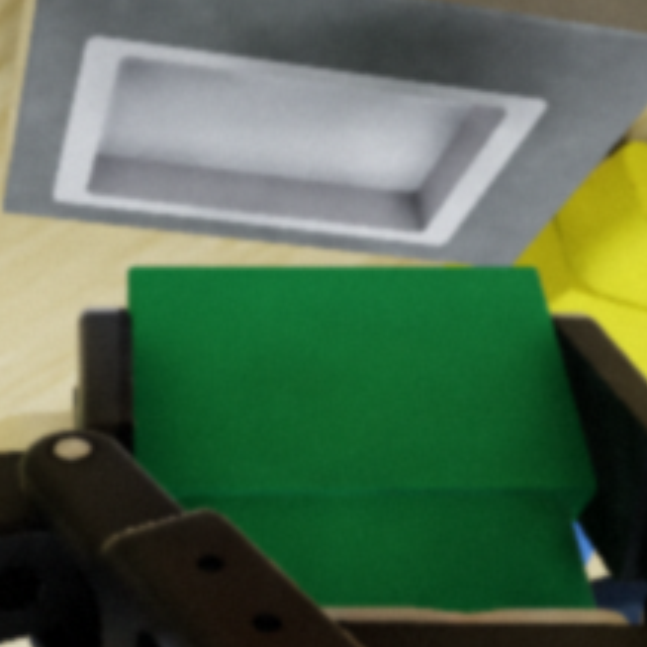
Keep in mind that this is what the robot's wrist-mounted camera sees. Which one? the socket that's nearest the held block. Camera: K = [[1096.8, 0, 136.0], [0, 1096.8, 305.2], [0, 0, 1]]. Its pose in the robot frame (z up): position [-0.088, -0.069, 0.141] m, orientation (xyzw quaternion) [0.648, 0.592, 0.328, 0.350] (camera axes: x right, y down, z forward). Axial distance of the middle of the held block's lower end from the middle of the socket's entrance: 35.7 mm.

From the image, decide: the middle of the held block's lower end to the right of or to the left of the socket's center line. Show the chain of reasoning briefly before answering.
Leading end at (319, 325), socket at (287, 153)
Gap along the axis ≈ 35.7 mm
Pushed straight in, it lands at (299, 157)
Its miss has a component of 11.0 px to the right
Scale that way ≈ 5.61 px/mm
Offset = 11.0 / 5.61 = 2.0 mm
So: right

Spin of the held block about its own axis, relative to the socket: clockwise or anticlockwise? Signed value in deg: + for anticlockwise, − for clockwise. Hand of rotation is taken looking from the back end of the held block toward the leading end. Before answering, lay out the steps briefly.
Across its leading end, its midline runs from (126, 324) to (510, 325)
Matched to the socket, that would run from (130, 304) to (497, 344)
So it's rolled about 10° anticlockwise
So: +10

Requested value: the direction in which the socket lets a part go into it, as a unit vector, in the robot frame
[0.00, 0.00, -1.00]

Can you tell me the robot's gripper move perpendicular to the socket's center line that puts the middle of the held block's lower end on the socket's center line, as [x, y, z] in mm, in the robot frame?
[-1.3, -2.1, 0.0]

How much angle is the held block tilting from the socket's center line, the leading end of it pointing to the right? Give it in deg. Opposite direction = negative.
-1

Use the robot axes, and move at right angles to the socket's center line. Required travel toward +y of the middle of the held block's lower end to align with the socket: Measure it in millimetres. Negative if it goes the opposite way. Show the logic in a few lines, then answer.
Move to the right ≈ -2.0 mm, along [-0.11, 0.99, 0.00]
Move further from the camera ≈ -1.5 mm, along [0.99, 0.11, 0.00]
y: -2.0 × 0.99 + -1.5 × 0.11 = -2.1 mm
So: -2.1

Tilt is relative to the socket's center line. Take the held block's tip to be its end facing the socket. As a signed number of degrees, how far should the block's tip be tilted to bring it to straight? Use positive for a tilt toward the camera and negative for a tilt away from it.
+4°

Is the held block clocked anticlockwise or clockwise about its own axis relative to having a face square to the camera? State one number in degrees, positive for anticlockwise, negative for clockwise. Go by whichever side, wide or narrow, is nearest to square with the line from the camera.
-13

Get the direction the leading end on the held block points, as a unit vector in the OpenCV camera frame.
[-0.01, -0.80, 0.60]

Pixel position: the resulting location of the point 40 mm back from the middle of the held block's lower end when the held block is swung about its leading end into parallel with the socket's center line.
(347, 561)
